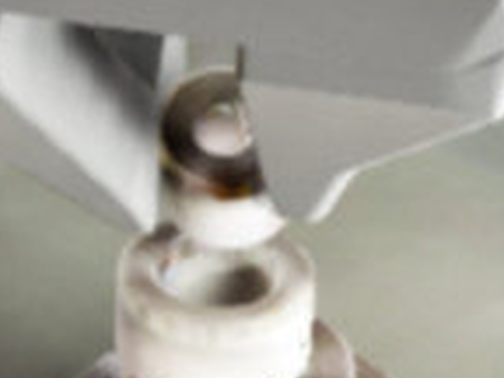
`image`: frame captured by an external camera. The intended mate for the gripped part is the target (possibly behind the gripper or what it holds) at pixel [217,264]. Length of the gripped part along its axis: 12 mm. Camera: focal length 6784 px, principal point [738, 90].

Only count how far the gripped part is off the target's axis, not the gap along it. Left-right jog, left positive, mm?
0.8 mm
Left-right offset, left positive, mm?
-0.8 mm
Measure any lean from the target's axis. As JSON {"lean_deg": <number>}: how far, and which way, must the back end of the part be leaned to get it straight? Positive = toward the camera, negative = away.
{"lean_deg": -26}
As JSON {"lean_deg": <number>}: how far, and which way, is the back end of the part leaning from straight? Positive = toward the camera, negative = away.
{"lean_deg": 26}
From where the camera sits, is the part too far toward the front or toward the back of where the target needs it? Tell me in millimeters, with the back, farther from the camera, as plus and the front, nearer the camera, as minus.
+4.7 mm
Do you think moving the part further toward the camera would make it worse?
No
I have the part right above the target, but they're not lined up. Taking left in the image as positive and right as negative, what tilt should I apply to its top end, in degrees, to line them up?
-3°
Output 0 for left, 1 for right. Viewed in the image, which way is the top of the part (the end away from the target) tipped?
0
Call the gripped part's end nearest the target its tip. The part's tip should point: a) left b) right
a
